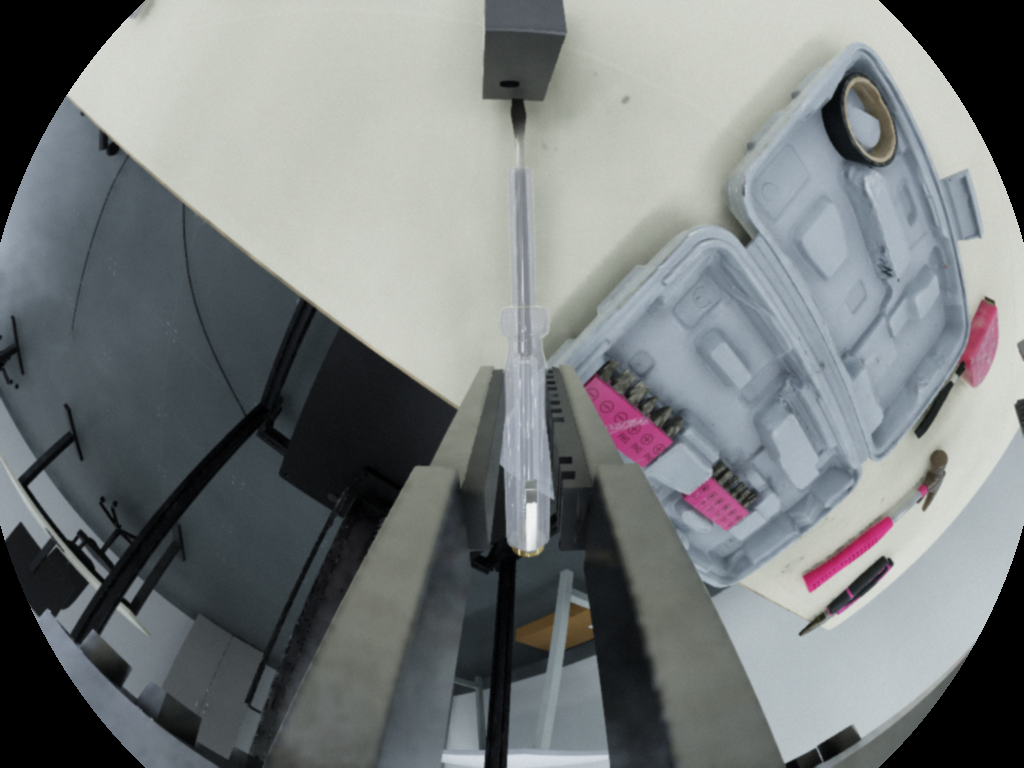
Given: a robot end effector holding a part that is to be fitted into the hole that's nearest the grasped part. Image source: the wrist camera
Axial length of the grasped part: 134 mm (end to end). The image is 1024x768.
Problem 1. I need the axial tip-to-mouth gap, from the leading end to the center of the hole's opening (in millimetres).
0.7 mm
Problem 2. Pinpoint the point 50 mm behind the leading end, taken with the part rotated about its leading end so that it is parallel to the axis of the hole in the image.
[521, 268]
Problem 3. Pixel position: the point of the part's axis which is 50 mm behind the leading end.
[523, 268]
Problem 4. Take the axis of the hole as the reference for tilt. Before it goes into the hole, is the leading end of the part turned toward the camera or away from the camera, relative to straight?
toward
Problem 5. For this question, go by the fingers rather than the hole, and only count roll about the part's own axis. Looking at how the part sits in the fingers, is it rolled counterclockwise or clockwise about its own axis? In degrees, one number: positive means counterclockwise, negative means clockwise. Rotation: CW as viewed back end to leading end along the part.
-8.1
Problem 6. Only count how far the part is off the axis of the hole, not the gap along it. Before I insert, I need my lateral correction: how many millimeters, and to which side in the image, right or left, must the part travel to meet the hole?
2.0 mm, left
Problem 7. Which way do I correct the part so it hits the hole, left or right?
left
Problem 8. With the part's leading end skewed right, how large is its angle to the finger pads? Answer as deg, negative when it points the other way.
-0.2
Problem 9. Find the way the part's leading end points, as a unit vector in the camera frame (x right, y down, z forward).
[-0.03, -0.98, -0.21]
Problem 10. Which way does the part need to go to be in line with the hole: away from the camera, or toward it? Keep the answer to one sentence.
It needs to go toward the camera.
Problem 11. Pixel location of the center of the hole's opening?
[509, 84]
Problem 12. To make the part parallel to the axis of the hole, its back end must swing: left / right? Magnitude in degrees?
Left, 0.5 deg
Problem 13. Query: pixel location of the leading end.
[517, 99]
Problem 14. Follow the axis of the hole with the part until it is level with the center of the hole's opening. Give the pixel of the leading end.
[517, 97]
